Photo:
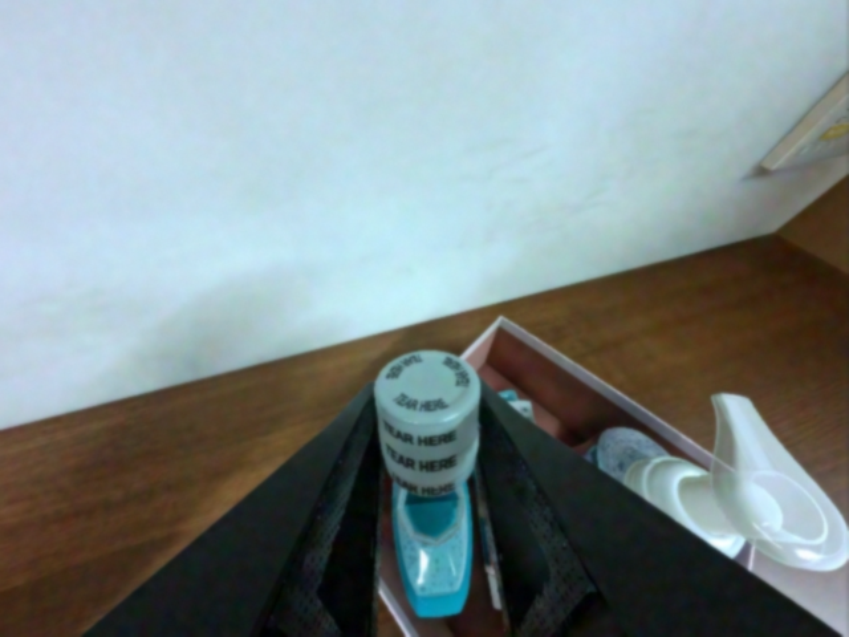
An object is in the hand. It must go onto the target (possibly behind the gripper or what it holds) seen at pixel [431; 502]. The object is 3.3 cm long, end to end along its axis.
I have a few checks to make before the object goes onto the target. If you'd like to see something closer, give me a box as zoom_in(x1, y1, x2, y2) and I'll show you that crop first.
zoom_in(300, 330, 550, 580)
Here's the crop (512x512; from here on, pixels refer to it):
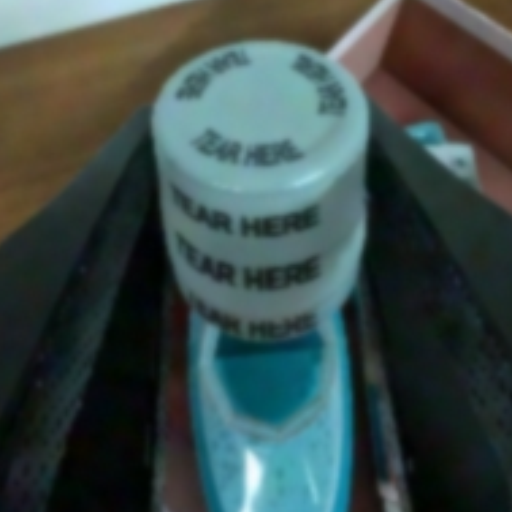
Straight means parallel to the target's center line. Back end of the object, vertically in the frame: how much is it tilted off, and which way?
26°, up
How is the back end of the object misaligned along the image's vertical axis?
Tilted up
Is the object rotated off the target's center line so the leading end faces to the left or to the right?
right
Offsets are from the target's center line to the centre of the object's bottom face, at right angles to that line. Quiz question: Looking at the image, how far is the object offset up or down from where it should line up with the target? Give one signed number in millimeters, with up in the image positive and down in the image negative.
+15 mm
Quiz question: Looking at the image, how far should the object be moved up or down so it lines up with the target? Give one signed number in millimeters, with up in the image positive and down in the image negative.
-15 mm
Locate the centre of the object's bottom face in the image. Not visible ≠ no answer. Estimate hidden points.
(266, 246)
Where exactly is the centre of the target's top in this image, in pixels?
(269, 352)
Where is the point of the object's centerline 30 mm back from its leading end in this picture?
(260, 112)
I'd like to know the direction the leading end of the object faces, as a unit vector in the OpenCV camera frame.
[0.04, 0.88, 0.47]
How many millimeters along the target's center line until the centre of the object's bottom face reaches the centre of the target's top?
Unclear when looking along the axis: roughly 20 to 33 mm. A side view would settle it.
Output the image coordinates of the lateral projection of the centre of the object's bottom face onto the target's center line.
(270, 351)
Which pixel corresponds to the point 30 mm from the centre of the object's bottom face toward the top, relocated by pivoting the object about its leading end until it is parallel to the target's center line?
(266, 205)
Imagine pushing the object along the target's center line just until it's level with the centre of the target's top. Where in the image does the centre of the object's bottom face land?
(266, 265)
